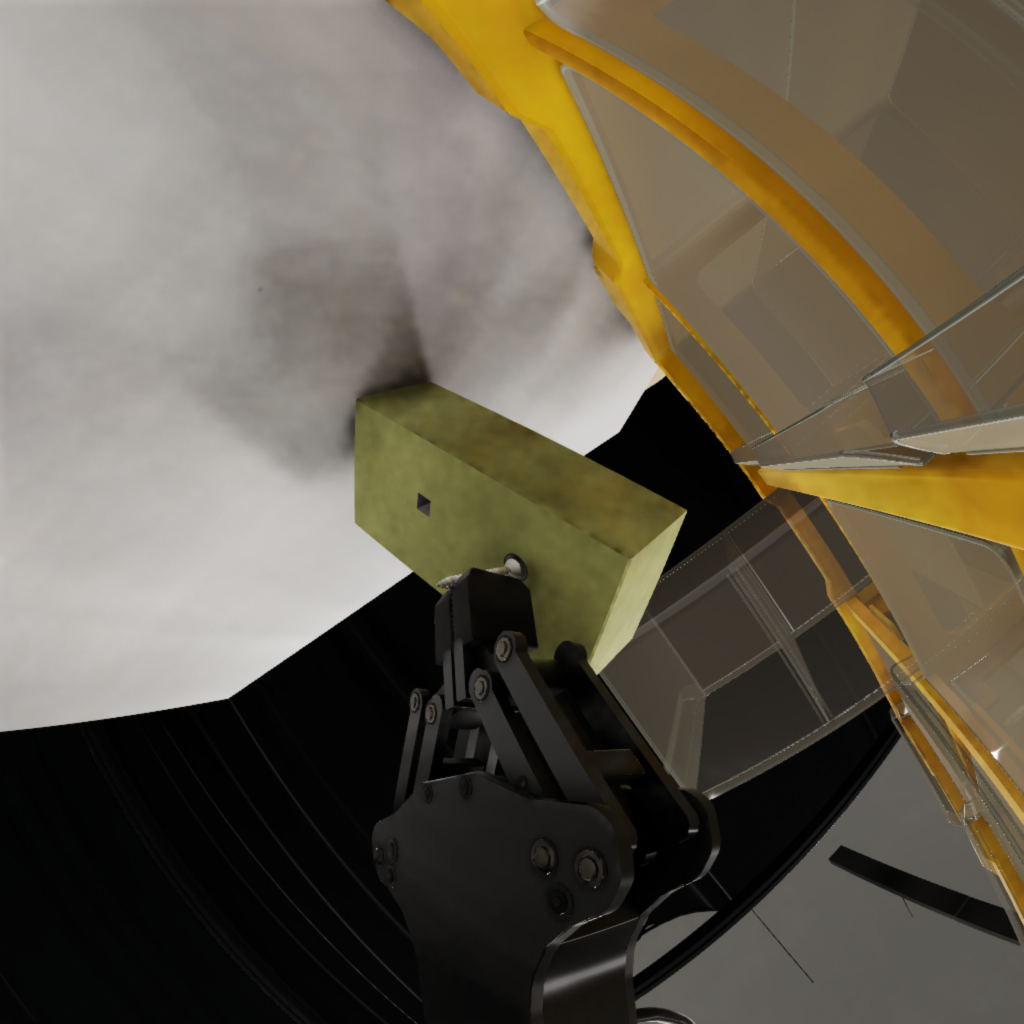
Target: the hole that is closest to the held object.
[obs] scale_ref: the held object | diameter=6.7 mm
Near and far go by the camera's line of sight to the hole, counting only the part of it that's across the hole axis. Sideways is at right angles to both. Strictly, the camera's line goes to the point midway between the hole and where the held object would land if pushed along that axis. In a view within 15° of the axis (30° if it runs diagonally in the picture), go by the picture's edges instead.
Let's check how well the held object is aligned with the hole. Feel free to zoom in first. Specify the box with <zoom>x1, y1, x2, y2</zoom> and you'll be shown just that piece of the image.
<zoom>430, 500, 580, 650</zoom>
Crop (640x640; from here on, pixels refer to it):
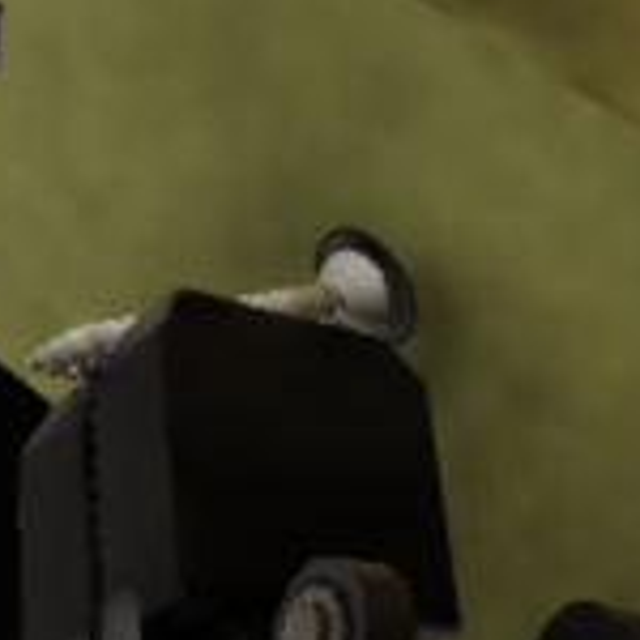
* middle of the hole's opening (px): [364, 288]
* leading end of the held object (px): [357, 302]
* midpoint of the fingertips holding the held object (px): [205, 283]
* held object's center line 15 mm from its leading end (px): [172, 337]
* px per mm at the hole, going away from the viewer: 10.1
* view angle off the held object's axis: 47 degrees
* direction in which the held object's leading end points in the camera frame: [0.72, -0.06, 0.69]
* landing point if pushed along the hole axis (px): [388, 282]
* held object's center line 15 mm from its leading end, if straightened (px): [193, 404]

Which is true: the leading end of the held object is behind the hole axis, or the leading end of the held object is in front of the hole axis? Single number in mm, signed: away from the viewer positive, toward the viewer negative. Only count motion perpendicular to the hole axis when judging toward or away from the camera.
-2.3

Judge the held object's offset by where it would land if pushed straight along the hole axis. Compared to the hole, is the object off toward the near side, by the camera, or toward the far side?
Toward the near side, 2.3 mm.

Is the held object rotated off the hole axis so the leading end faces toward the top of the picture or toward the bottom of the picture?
down

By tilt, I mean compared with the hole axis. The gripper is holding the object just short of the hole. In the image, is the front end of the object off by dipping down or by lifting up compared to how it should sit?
down
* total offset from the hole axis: 2.4 mm
